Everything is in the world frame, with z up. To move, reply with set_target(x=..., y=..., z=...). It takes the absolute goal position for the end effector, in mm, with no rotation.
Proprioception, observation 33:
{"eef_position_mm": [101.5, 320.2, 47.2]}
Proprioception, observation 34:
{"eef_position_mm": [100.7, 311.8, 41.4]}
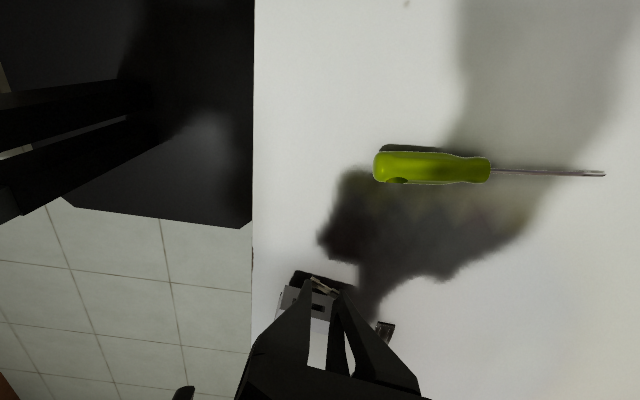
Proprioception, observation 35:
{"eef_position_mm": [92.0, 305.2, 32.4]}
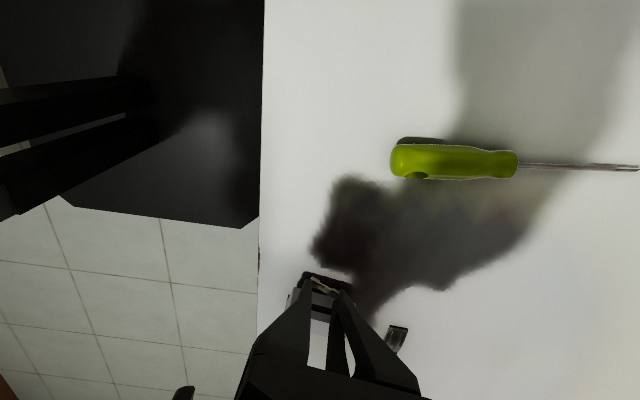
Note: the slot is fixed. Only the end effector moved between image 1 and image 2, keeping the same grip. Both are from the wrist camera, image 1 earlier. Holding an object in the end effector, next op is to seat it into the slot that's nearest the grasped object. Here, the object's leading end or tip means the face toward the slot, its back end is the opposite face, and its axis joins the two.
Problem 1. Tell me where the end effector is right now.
[92.0, 305.2, 32.4]
